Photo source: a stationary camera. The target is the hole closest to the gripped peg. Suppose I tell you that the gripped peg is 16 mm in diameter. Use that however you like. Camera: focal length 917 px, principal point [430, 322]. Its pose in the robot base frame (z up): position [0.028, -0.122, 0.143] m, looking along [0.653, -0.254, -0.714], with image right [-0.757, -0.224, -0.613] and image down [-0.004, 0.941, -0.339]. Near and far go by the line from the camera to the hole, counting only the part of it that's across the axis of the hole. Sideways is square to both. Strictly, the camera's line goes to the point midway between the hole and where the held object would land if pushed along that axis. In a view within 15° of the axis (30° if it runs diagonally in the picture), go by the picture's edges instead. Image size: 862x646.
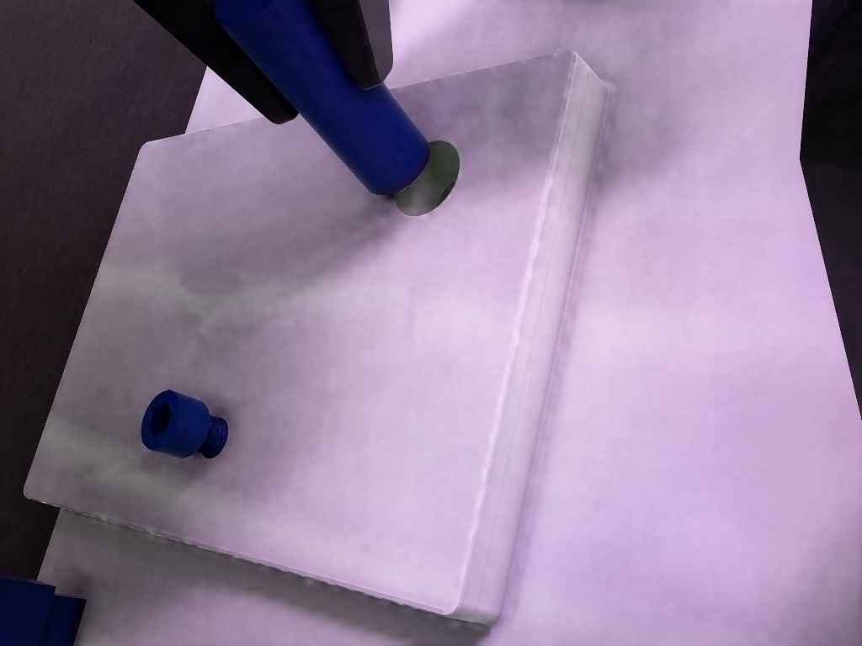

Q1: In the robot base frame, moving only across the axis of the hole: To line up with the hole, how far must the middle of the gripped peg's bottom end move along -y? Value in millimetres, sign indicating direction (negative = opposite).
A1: -2
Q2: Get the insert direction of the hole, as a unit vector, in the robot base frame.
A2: [0.00, 0.00, -1.00]
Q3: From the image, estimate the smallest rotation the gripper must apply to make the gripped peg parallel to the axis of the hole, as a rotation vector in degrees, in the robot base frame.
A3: [-9, 7, 0]
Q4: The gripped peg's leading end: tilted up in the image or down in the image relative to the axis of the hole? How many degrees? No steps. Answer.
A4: Down, 12 deg
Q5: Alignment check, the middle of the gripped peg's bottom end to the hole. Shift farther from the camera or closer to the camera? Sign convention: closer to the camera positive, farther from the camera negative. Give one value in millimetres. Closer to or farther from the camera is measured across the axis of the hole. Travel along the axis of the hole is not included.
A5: +7
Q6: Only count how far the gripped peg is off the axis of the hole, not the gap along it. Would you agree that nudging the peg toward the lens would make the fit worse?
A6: No
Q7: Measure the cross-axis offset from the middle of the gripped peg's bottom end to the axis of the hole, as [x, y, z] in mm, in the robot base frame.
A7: [-6.4, 2.4, 0.0]
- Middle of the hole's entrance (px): [425, 177]
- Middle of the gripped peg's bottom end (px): [397, 164]
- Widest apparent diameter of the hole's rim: 83 px
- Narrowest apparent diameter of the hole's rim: 53 px
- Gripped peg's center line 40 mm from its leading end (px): [282, 25]
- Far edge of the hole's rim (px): [404, 162]
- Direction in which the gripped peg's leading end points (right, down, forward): [0.47, 0.48, 0.74]
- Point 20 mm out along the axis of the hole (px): [359, 129]
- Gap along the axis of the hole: 3 mm
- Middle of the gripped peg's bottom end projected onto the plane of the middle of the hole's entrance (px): [405, 170]
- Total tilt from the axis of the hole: 12 deg
